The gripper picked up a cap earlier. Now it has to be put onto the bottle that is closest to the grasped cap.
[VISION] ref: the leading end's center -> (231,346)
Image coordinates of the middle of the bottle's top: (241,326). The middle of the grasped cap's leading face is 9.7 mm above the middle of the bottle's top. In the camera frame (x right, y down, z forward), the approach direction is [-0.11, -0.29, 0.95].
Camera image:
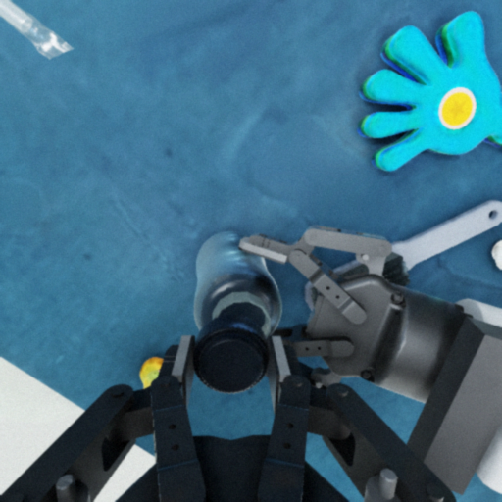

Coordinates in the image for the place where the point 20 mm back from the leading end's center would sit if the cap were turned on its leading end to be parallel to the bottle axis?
(233,367)
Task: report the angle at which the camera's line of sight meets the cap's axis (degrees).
32°
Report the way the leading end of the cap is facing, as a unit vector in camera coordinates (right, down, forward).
[-0.05, -0.29, 0.96]
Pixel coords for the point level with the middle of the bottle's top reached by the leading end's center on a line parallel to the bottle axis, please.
(230,337)
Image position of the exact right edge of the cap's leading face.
(267,342)
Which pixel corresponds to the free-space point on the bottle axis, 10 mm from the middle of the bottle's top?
(242,335)
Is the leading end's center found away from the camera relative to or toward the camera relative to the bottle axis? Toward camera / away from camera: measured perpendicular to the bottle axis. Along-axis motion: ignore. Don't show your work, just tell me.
Away
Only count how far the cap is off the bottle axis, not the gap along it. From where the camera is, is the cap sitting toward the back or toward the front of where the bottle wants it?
back
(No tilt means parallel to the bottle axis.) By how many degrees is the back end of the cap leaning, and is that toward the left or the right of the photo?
4°, toward the left.
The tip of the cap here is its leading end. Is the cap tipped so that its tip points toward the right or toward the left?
Its tip points toward the right.
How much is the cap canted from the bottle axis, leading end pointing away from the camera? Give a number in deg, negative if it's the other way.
0
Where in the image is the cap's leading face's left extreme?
(195,350)
